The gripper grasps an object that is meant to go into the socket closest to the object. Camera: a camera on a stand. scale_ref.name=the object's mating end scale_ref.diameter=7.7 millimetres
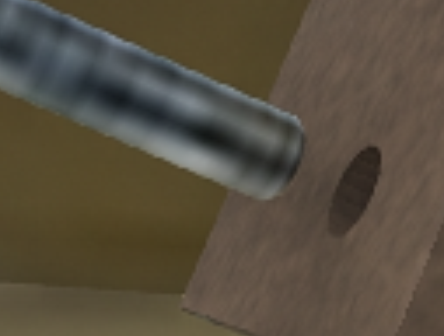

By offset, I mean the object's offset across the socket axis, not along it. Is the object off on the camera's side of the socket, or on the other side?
the other side
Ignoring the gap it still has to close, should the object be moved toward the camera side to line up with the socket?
Yes
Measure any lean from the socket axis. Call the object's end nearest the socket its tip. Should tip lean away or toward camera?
away
